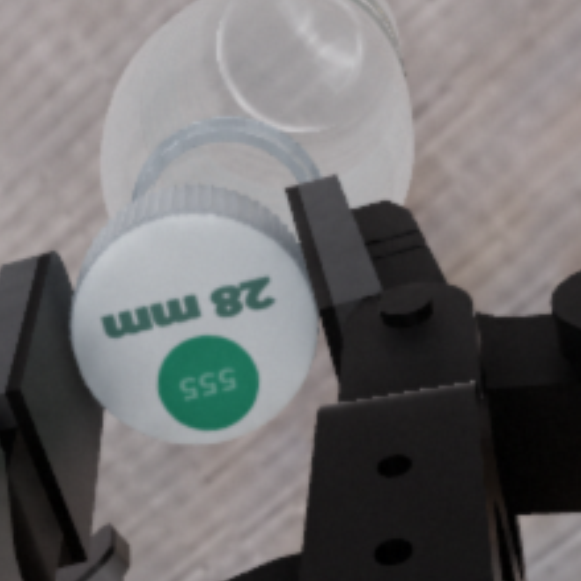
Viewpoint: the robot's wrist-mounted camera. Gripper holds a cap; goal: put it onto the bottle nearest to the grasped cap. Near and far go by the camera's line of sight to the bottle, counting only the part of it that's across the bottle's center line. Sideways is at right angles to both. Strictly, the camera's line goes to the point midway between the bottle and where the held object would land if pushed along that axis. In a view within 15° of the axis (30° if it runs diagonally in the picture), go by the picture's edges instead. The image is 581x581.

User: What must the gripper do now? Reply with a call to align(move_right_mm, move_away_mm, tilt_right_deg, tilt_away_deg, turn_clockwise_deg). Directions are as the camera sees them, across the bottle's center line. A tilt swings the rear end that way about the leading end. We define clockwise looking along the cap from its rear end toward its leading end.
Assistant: align(-0.4, -1.8, -6, 3, 0)
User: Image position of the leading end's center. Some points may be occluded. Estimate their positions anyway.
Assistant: (195, 298)
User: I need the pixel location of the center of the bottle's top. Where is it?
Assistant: (218, 245)
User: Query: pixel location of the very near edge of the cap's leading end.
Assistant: (245, 193)
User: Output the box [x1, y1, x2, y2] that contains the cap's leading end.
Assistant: [77, 183, 313, 408]
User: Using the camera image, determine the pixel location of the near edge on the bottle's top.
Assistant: (256, 166)
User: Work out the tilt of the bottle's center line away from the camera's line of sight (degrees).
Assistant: 16°
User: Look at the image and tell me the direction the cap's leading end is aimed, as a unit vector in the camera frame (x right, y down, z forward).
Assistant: [-0.01, -0.24, 0.97]
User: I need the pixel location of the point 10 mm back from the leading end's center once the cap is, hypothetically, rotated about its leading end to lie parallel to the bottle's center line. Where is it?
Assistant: (184, 322)
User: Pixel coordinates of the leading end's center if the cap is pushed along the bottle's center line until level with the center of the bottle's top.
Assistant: (215, 257)
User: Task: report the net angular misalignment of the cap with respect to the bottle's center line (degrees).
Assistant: 7°
